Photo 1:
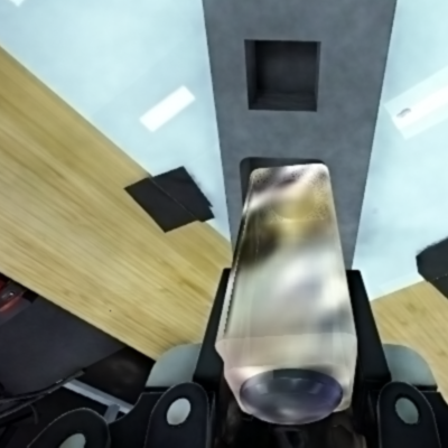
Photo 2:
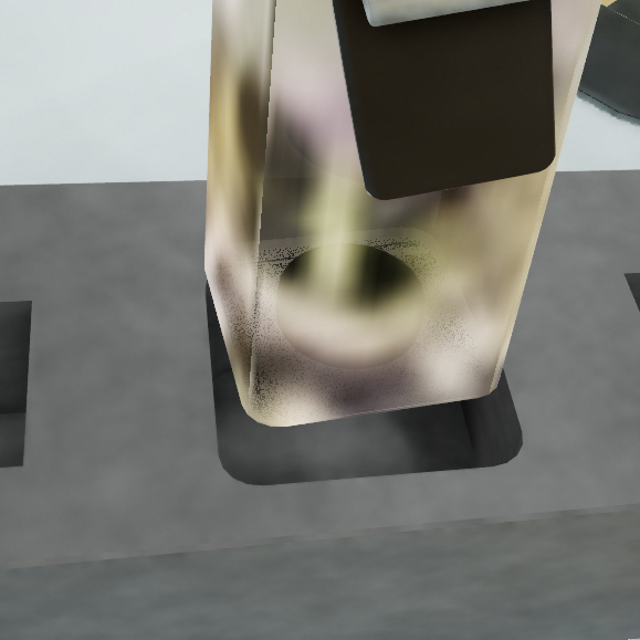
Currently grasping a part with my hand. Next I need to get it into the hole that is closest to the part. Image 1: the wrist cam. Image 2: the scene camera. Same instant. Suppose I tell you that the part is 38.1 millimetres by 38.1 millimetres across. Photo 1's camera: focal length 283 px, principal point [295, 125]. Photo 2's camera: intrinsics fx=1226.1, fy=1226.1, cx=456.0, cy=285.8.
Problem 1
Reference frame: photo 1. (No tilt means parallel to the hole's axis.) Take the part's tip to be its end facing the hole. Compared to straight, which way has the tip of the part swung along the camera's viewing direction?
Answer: Toward the camera
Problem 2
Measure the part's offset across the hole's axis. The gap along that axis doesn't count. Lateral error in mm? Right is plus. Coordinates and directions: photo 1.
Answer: 5.2 mm
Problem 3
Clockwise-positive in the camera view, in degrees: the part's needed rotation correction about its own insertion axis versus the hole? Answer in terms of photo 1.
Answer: 7°
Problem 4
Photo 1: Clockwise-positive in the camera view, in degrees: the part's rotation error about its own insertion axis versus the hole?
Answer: -7°
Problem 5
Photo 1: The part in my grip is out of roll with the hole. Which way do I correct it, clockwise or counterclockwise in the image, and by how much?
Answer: Clockwise, by 7°.
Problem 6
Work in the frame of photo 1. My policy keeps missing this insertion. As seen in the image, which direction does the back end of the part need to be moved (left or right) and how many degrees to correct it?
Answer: Left, 2 degrees
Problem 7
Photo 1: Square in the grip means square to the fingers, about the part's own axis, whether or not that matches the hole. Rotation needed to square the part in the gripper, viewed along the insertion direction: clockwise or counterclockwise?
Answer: Clockwise
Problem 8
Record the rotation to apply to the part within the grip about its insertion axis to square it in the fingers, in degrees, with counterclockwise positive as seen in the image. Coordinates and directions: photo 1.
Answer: -8°
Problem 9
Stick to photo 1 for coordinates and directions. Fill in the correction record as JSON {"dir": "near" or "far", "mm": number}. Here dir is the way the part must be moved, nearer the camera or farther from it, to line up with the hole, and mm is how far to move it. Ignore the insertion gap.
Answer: {"dir": "far", "mm": 1.3}
